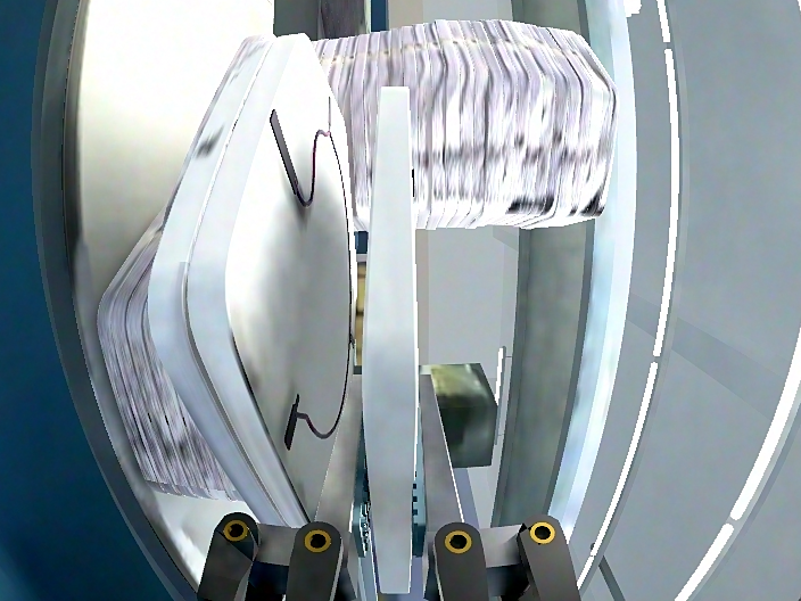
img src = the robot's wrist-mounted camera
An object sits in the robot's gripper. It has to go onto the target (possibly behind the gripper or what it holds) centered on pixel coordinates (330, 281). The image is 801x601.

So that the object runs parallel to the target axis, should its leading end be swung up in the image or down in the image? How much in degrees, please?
Down, 1°
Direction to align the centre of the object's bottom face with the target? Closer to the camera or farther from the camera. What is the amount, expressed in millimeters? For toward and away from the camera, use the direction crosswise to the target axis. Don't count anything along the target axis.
Hard to tell from this view: probably between 3.0 mm closer and 12.0 mm farther. A closer look or another angle would help.
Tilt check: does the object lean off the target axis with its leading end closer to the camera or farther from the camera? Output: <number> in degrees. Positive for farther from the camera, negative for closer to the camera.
-1
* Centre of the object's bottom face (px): (384, 341)
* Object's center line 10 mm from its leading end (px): (402, 341)
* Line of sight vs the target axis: 79°
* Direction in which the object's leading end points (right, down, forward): [-1.00, 0.00, 0.00]
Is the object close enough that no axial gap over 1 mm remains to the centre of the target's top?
No
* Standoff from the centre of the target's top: 30.7 mm
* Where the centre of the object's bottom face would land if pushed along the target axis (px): (330, 342)
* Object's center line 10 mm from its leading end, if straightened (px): (402, 341)
